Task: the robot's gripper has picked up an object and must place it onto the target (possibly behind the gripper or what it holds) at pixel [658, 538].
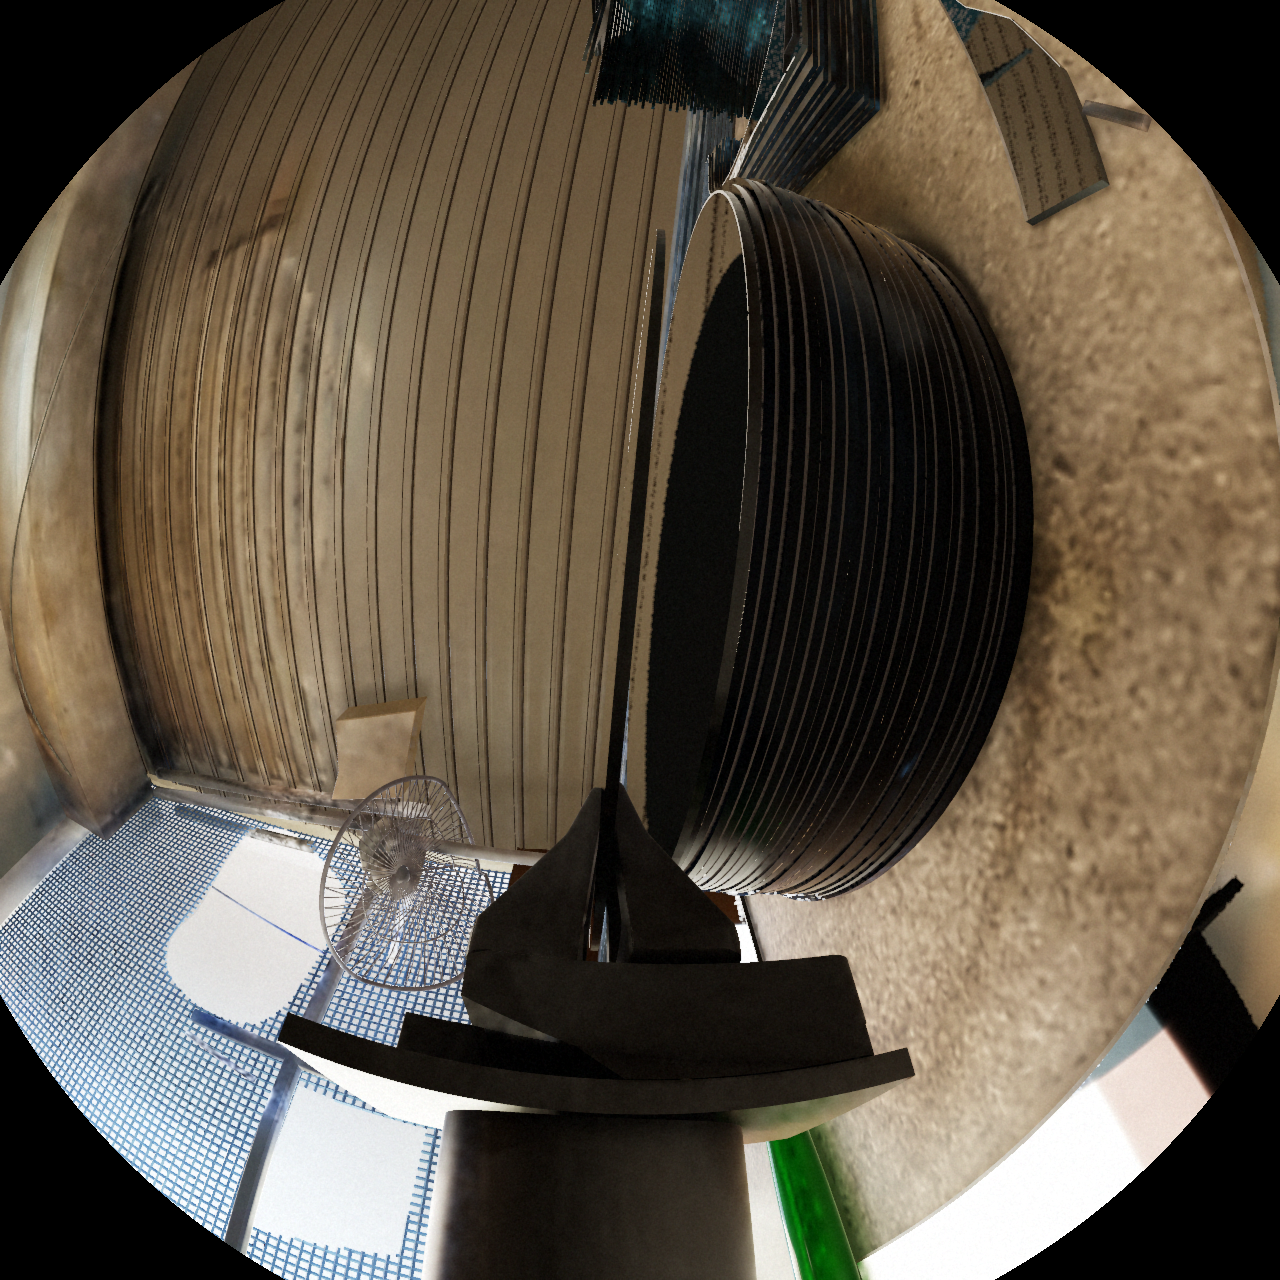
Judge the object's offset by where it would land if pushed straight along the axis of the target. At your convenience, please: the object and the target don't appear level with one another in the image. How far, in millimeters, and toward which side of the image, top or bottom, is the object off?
Toward the bottom, 25.4 mm
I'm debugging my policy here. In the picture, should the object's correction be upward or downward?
Upward
